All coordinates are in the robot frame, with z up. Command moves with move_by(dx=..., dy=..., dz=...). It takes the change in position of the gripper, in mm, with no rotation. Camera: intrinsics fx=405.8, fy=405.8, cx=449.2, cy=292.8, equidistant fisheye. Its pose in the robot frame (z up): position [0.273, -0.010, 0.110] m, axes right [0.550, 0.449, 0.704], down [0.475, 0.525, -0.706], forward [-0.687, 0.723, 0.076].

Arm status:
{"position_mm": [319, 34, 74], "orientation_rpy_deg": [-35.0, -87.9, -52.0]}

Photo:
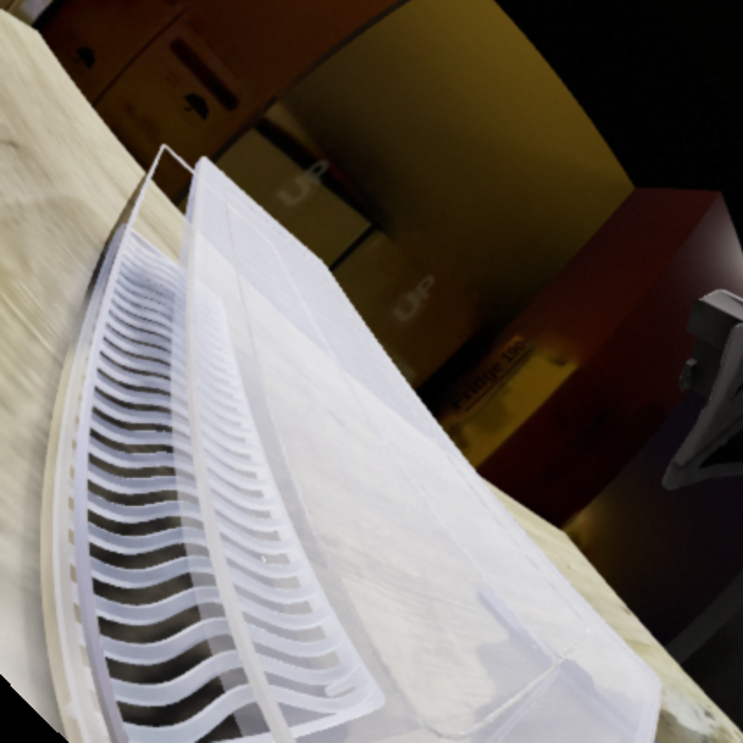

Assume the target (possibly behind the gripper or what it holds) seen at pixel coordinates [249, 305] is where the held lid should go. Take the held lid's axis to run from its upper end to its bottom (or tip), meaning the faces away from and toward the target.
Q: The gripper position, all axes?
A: [319, 34, 74]

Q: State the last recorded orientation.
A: [-35.0, -87.9, -52.0]
